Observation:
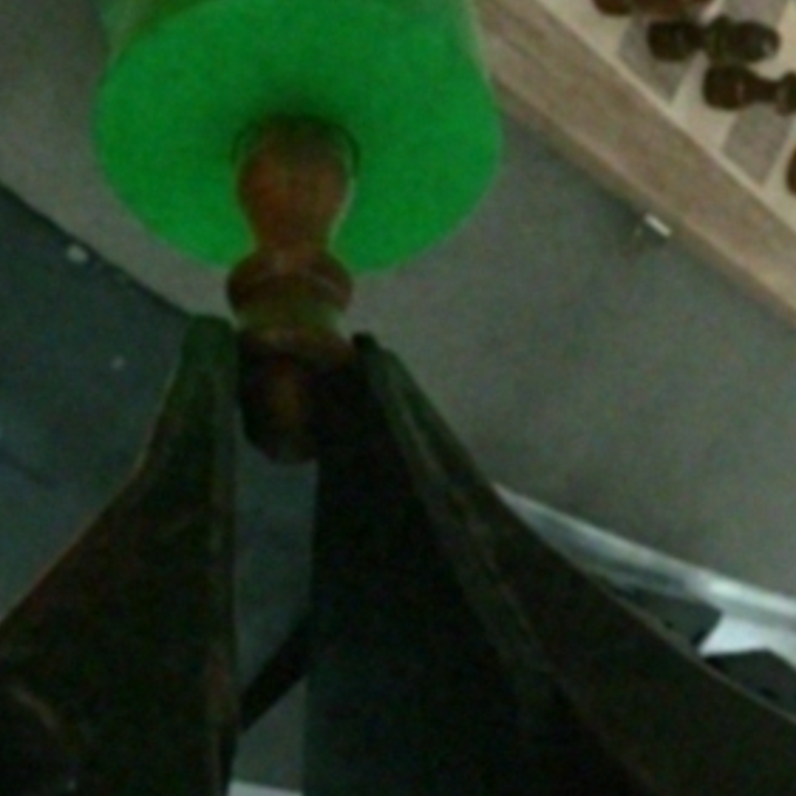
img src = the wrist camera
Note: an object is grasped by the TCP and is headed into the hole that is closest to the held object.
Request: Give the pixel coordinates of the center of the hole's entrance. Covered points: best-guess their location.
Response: x=295, y=159
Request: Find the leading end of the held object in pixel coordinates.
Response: x=294, y=157
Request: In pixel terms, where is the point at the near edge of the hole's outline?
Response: x=298, y=112
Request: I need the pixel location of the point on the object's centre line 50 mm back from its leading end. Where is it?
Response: x=286, y=412
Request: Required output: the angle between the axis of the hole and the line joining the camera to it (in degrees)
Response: 45°
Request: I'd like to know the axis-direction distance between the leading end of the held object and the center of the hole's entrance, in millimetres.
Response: 5.1 mm
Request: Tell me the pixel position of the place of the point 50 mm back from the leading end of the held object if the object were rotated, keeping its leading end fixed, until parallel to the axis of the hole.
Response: x=278, y=434
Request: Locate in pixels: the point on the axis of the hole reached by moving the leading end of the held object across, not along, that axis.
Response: x=294, y=181
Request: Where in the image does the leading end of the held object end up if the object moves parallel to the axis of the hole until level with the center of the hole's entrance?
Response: x=295, y=136
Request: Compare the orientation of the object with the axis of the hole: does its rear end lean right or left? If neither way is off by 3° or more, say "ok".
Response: ok
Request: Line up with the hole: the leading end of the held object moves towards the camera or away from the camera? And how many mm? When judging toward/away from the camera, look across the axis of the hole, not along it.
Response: Away, 5.4 mm
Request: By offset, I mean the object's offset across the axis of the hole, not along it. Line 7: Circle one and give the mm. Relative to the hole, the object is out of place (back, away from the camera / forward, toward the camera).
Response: Forward, toward the camera, 5.4 mm
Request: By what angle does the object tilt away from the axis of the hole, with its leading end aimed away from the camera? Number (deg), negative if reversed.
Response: 6
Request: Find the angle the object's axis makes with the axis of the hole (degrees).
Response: 6°
